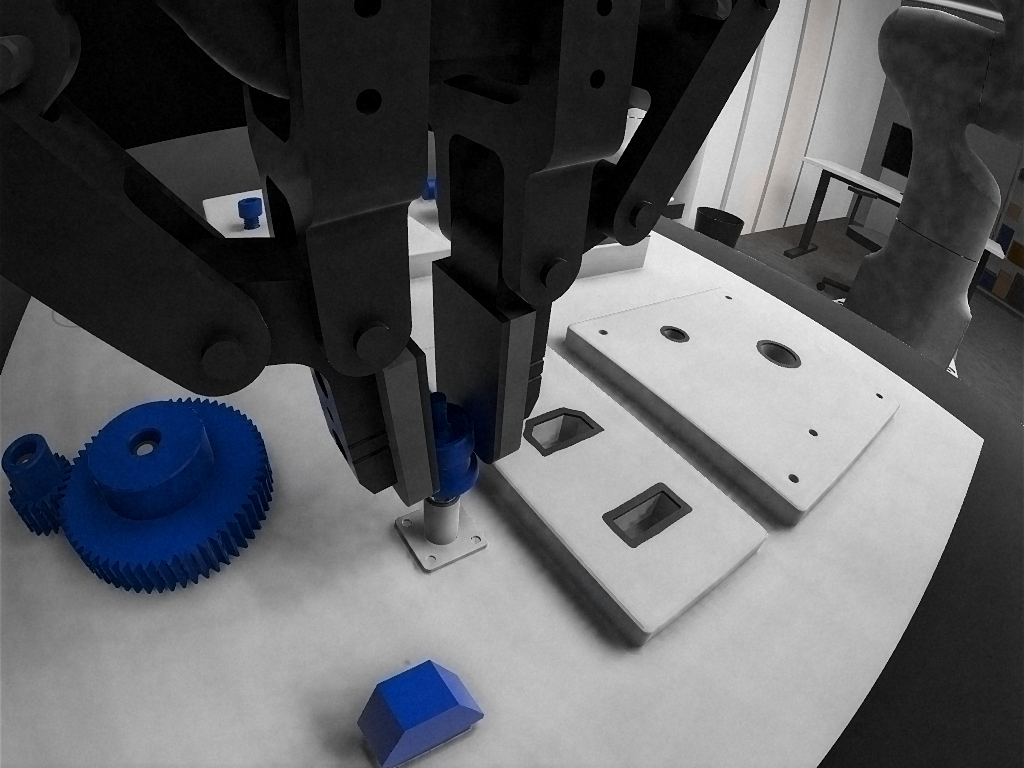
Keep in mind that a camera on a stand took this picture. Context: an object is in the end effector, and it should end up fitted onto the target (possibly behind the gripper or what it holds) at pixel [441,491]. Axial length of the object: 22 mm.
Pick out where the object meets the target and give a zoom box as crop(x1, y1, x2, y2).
crop(310, 330, 510, 530)
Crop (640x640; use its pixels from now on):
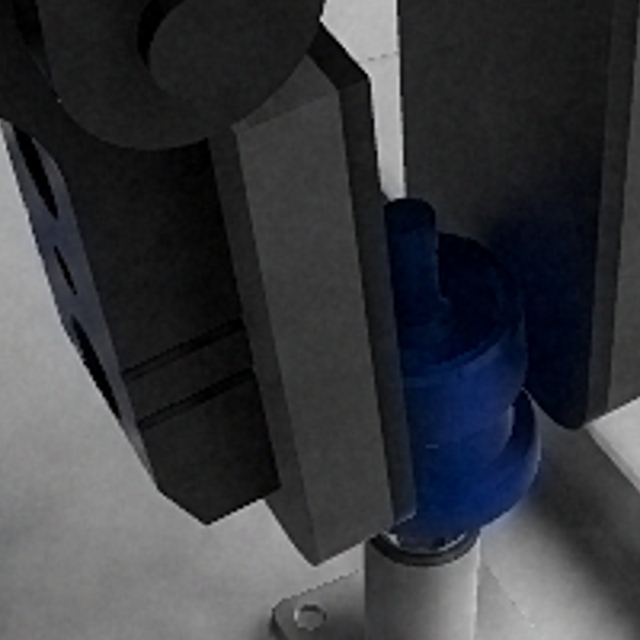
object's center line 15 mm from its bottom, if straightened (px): (439, 288)
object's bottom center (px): (432, 456)
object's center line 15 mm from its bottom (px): (413, 301)

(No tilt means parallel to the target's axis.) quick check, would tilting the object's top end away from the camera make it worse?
no

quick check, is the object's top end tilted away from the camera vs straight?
no
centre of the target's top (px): (422, 515)
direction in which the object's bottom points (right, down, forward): [-0.02, 0.75, 0.66]
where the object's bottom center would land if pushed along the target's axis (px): (430, 516)
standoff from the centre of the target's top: 6 mm
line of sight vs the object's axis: 39°

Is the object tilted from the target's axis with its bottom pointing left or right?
right

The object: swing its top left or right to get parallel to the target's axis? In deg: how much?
right, 6°
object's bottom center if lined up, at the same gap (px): (423, 456)
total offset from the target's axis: 1 mm
